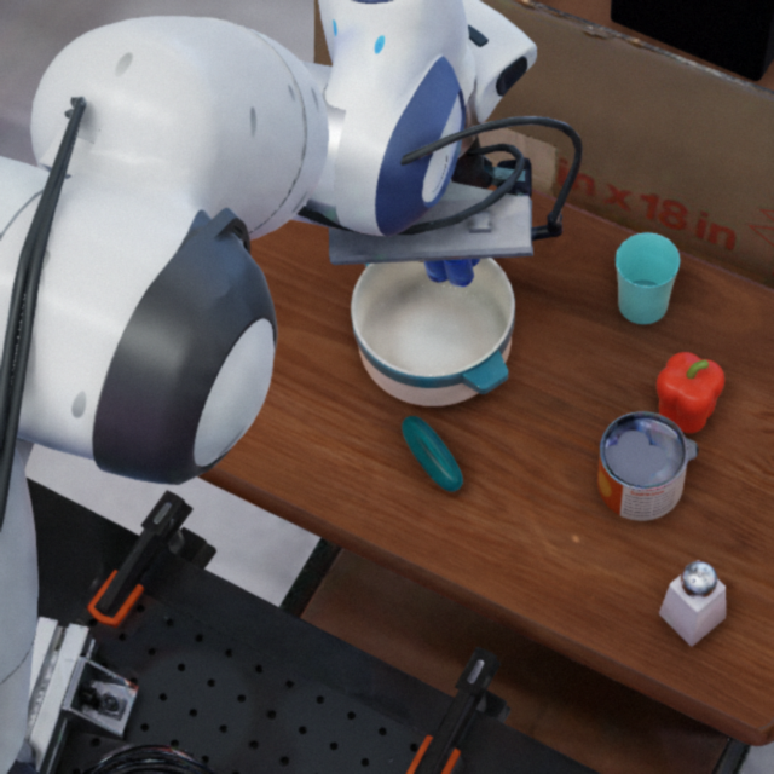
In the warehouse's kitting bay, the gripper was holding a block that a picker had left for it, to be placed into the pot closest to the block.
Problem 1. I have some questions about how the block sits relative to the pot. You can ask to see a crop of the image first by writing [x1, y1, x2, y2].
[240, 20, 580, 360]
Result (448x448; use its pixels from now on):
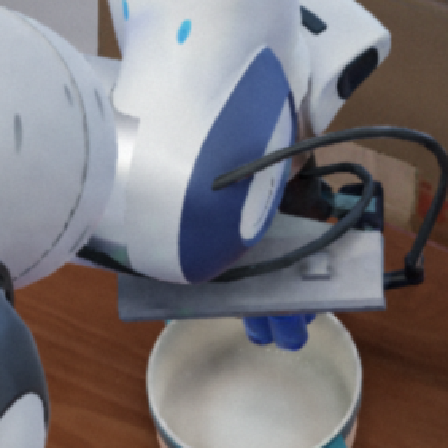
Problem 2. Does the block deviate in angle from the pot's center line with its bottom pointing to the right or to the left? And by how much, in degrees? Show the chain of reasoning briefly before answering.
Bottom at [281, 321]
10 mm back along its center line: [279, 312]
If it were straight, that would be at [281, 311]
The difference has a component of 1.6 px to the left
At about 1.74 px/mm, that's 1.6 / 1.74 = 0.9 mm
Its top leans asin(0.9 / 10) = 5° that way, so its bottom points to the right
Final answer: 5° right
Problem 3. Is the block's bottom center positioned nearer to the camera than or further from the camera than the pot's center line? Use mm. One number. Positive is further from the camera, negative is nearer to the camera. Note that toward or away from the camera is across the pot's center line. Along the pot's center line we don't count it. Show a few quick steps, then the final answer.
Bottom at [281, 321], pot at [253, 375]
Gap along the axis ≈ 18.6 mm
Pushed straight in, it lands at [282, 338]
Its miss has a component of 34.9 px further from the camera
Scale that way ≈ 1.47 px/mm
Offset = 34.9 / 1.47 = 23.7 mm
Final answer: 23.7
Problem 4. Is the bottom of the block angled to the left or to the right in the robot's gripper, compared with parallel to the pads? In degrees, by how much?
Hard to tell from this view: probably between 15° left and 17° right. I'd look again from closer, or from another side.
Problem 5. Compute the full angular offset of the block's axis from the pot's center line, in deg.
6
